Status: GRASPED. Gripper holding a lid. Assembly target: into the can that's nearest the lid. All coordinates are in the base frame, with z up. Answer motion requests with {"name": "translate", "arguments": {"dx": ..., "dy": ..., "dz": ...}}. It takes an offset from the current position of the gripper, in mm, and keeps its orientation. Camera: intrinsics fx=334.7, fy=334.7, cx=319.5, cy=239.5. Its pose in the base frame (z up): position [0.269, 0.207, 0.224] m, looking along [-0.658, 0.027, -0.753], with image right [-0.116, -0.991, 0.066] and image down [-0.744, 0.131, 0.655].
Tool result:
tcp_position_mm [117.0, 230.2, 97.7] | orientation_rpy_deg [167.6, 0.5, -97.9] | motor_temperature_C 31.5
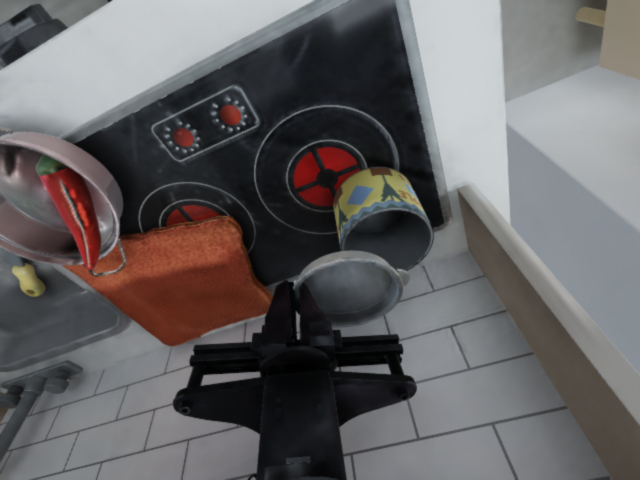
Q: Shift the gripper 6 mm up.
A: {"name": "translate", "arguments": {"dx": 0.0, "dy": 0.0, "dz": 6.0}}
